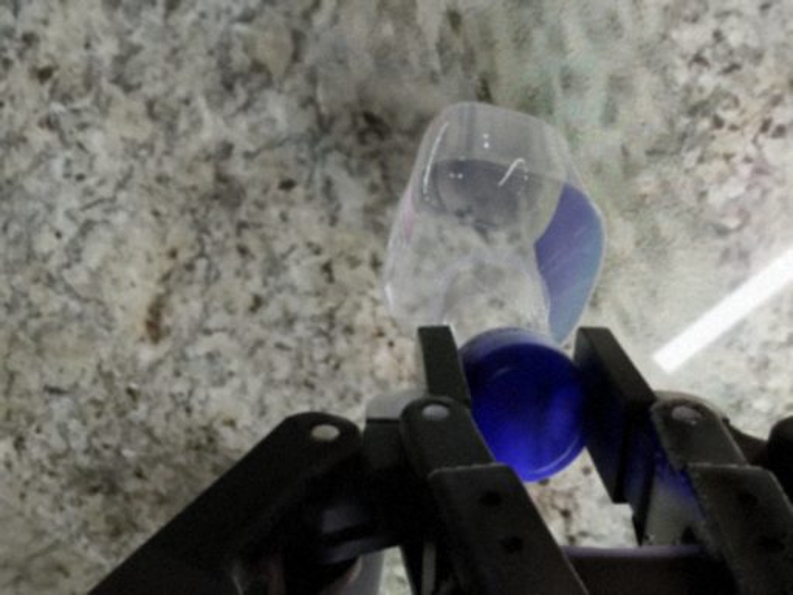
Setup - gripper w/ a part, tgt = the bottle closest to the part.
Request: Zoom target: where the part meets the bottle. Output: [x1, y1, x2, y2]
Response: [380, 250, 660, 530]
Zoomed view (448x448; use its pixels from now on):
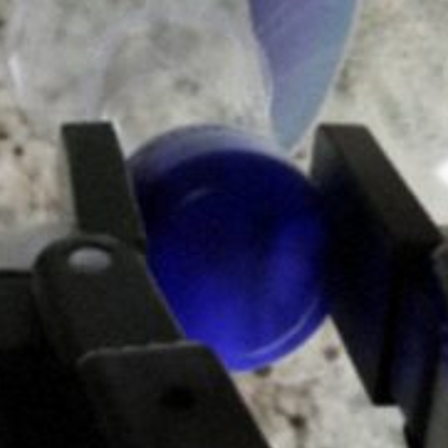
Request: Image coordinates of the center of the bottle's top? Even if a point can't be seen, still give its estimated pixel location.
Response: x=176, y=143
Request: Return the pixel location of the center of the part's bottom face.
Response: x=206, y=227
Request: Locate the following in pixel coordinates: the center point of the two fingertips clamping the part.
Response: x=204, y=185
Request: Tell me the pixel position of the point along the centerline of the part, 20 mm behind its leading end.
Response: x=235, y=271
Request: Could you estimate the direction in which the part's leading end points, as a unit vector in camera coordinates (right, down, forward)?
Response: [-0.04, -0.15, 0.99]
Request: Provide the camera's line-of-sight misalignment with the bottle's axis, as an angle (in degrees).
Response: 26°
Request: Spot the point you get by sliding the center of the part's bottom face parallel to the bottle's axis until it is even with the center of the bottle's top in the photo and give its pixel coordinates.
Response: x=202, y=164
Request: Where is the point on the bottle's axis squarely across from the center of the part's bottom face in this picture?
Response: x=178, y=203
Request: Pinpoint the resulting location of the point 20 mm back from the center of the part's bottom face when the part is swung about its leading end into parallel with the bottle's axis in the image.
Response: x=212, y=307
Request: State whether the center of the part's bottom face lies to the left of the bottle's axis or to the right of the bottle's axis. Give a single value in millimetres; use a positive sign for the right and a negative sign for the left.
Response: 4
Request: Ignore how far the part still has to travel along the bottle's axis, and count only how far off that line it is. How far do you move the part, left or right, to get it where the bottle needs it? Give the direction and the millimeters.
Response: 4 mm left
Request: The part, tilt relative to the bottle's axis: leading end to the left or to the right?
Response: Left
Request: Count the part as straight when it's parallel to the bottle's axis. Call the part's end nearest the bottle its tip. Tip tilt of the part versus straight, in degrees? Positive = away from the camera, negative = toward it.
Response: +14°
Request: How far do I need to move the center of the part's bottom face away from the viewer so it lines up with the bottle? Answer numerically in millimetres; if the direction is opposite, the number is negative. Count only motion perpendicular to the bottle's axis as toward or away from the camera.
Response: -4
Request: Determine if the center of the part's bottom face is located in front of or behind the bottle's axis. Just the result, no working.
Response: Behind
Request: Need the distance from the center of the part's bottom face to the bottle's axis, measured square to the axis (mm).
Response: 5 mm
